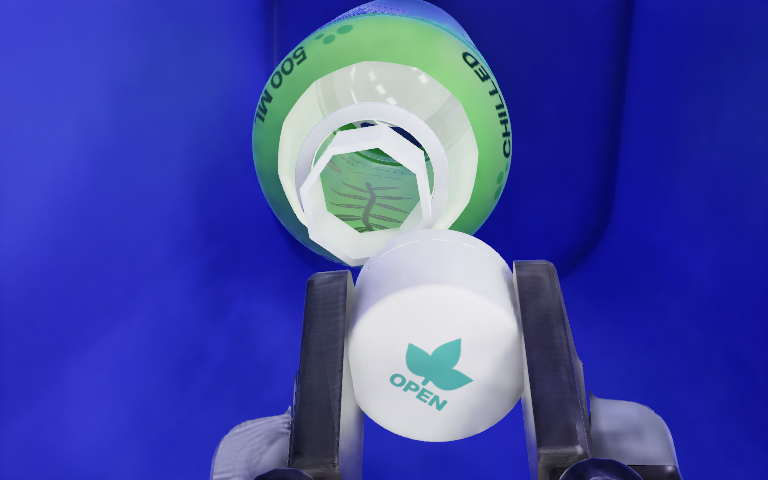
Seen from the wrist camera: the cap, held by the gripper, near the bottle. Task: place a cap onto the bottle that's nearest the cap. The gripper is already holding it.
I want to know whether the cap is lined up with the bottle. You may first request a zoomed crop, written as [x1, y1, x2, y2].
[160, 20, 580, 440]
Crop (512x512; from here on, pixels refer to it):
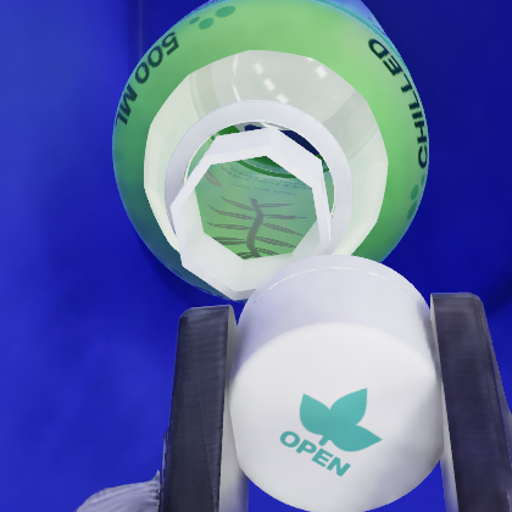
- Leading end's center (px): (335, 345)
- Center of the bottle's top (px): (250, 224)
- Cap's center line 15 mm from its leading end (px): (335, 400)
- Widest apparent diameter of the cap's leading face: 201 px
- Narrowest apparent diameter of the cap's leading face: 175 px
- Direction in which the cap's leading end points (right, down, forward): [0.06, -0.43, 0.90]
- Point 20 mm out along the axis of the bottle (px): (239, 264)
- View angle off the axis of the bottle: 16 deg
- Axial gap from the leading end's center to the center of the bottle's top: 8.7 mm
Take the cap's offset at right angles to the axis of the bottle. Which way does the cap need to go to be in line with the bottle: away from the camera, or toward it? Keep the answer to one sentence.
It needs to go toward the camera.
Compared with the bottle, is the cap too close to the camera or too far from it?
Too far
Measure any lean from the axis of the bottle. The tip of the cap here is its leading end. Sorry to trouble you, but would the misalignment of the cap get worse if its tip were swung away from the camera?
No
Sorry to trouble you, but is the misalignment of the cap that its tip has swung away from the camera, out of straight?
No
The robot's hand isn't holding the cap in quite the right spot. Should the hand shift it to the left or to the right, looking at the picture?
It should shift it to the left.
